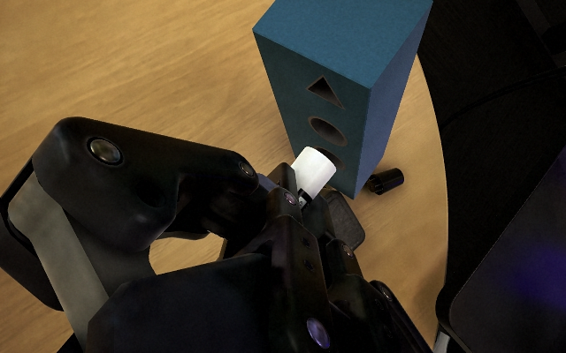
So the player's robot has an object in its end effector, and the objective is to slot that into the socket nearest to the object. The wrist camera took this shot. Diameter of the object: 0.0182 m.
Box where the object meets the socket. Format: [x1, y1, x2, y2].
[280, 90, 400, 210]
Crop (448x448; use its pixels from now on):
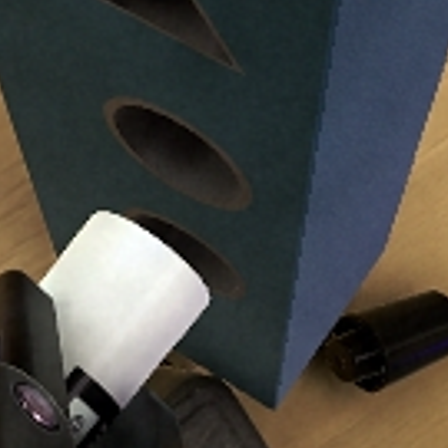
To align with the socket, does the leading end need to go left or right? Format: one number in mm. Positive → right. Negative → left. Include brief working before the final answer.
Leading end at (152, 256), socket at (176, 155)
Gap along the axis ≈ 14.3 mm
Pushed straight in, it lands at (216, 168)
Its miss has a component of 39.8 px right
Scale that way ≈ 7.76 px/mm
Offset = 39.8 / 7.76 = 5.1 mm
=> -5.1
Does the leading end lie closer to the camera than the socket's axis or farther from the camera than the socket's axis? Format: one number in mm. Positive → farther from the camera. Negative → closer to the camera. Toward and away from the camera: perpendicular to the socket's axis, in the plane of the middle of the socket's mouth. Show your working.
Leading end at (152, 256), socket at (176, 155)
Gap along the axis ≈ 14.3 mm
Pushed straight in, it lands at (216, 168)
Its miss has a component of 11.8 px closer to the camera
Scale that way ≈ 2.77 px/mm
Offset = 11.8 / 2.77 = 4.3 mm
=> -4.3
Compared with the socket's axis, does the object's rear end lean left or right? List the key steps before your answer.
Leading end at (152, 256)
10 mm back along its center line: (103, 317)
If it were straight, that would be at (107, 319)
The difference has a component of 4.2 px left
At about 8.07 px/mm, that's 4.2 / 8.07 = 0.5 mm
Its rear end leans asin(0.5 / 10) = 3° that way, so its leading end points right
=> Left
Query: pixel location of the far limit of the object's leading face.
(142, 269)
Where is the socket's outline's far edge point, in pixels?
(162, 176)
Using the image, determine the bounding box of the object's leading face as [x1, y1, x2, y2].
[95, 209, 212, 302]
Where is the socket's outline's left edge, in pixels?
(114, 111)
